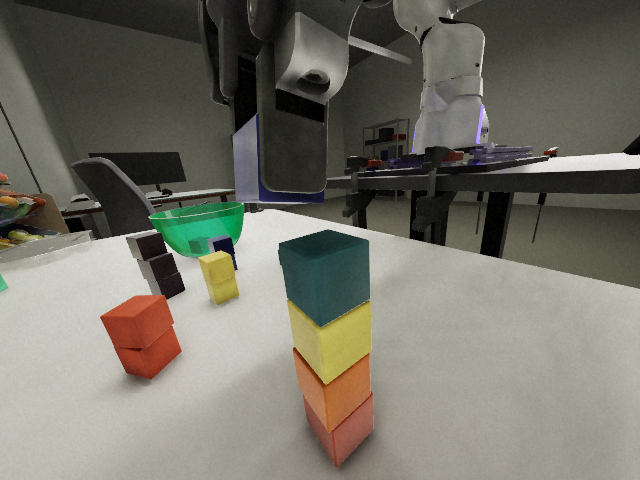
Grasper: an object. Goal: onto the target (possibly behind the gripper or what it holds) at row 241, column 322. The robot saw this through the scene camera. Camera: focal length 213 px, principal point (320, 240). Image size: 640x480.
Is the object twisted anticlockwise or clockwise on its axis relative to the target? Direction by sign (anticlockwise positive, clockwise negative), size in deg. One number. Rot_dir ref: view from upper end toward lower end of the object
2.1

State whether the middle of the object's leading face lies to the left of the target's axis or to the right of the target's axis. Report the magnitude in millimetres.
15 mm left

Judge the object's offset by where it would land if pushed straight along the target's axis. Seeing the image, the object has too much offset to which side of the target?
The left

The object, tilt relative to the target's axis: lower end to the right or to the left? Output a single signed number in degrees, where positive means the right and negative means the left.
-6.6

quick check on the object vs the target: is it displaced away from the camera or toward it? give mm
away from the camera, 8 mm

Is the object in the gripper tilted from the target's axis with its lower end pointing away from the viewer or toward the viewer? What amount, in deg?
8.8° toward

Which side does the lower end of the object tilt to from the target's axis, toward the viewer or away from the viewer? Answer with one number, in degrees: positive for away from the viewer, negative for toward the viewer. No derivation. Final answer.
-8.8

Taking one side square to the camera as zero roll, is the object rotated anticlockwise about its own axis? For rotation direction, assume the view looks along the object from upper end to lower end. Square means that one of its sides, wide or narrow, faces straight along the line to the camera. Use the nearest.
Yes
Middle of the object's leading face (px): (278, 202)
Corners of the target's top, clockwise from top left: (277, 242), (328, 228), (370, 239), (312, 260)
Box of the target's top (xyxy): [277, 228, 370, 260]
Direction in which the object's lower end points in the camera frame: [-0.01, 0.99, 0.15]
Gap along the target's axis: 15 mm
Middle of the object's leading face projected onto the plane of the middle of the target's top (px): (284, 239)
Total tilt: 11.0°
